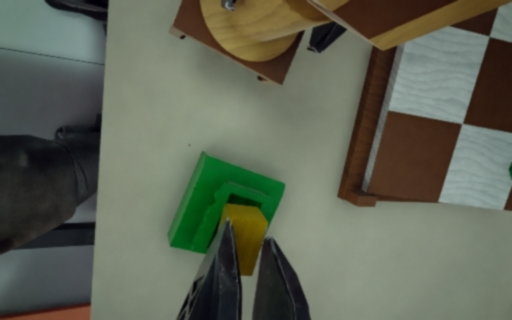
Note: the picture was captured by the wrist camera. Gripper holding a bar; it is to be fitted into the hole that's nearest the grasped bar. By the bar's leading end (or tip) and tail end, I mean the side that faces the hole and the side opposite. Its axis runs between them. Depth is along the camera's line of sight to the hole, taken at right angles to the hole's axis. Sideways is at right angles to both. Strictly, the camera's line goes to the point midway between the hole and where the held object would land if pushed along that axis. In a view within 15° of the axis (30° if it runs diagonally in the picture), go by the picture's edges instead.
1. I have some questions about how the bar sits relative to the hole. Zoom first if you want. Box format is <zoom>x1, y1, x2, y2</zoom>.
<zoom>160, 130, 300, 270</zoom>
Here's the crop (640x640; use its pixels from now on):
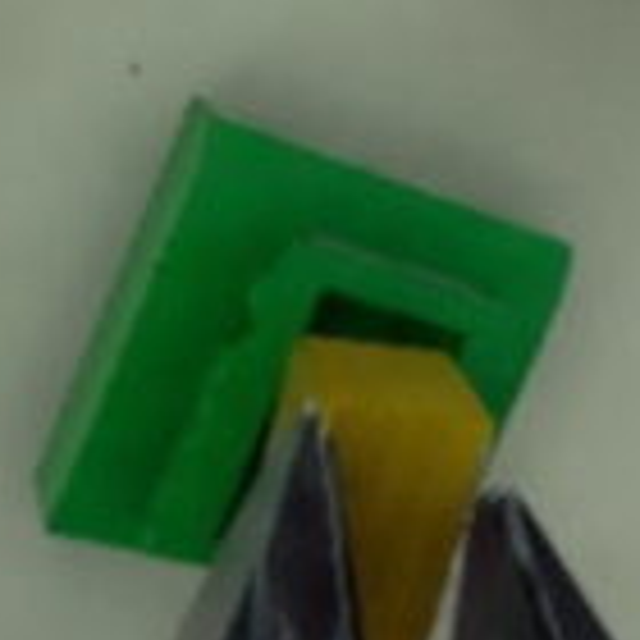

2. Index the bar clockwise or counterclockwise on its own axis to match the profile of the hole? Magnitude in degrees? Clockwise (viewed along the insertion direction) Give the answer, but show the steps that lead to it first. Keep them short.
Across its leading end, its midline runs from (262, 454) to (417, 469)
Matched to the hole, that would run from (267, 441) to (413, 481)
So it's rolled about 10° counterclockwise
Answer: clockwise, 10°

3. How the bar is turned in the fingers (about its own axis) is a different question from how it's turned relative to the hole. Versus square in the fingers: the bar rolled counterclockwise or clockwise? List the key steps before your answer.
Across its leading end, its midline runs from (262, 454) to (417, 469)
Square in the fingers, that would run from (266, 444) to (414, 478)
So it's rolled about 8° counterclockwise
Answer: counterclockwise

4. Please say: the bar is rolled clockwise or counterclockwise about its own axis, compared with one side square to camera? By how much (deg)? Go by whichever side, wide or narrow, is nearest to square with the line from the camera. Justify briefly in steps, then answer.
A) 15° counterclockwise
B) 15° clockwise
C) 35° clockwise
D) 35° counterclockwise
Across its leading end, its midline runs from (262, 454) to (417, 469)
Square to the camera, that would run from (266, 498) to (416, 426)
So it's rolled about 35° clockwise
Answer: C
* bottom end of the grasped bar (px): (342, 461)
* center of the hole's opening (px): (344, 434)
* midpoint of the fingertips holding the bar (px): (385, 465)
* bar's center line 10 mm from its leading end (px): (366, 518)
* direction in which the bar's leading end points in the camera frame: [-0.29, -0.28, 0.91]
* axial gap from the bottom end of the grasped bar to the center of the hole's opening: 3.8 mm
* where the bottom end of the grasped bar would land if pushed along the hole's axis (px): (330, 444)
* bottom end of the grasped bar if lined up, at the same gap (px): (356, 451)
